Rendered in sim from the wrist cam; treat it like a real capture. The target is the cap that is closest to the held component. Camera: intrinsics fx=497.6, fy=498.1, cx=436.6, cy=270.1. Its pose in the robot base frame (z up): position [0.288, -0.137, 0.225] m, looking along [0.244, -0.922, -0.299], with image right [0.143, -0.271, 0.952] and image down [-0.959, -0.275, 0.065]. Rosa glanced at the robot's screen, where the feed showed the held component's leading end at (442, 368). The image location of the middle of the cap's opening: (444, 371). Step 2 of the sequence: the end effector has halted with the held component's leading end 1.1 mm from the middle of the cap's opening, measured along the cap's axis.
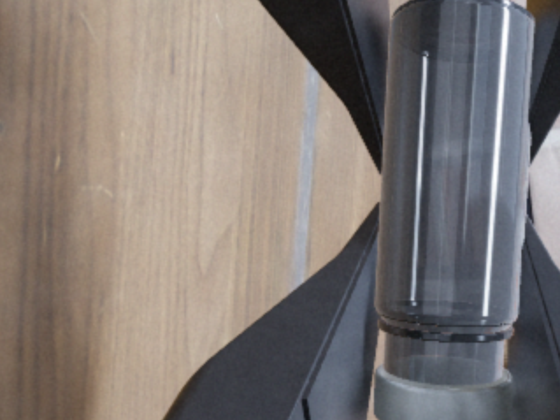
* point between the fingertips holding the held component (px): (454, 225)
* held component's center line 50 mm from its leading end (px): (454, 170)
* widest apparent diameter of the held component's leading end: 119 px
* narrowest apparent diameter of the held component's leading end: 29 px
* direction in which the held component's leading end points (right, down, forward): [-0.06, 1.00, 0.05]
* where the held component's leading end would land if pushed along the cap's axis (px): (442, 372)
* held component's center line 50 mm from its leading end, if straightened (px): (450, 170)
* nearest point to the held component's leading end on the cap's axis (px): (444, 366)
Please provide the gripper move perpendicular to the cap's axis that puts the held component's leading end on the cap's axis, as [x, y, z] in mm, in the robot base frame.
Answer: [0.6, -1.8, -0.2]
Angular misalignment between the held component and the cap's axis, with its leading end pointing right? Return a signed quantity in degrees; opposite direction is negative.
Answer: -1
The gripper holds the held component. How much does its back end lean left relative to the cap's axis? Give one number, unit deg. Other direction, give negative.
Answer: -1
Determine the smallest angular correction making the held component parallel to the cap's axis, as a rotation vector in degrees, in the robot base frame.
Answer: [0, 1, 1]
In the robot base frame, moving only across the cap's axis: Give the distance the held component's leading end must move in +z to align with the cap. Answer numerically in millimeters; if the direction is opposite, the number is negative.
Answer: 0
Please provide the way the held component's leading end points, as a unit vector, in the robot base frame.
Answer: [-0.95, -0.30, -0.01]
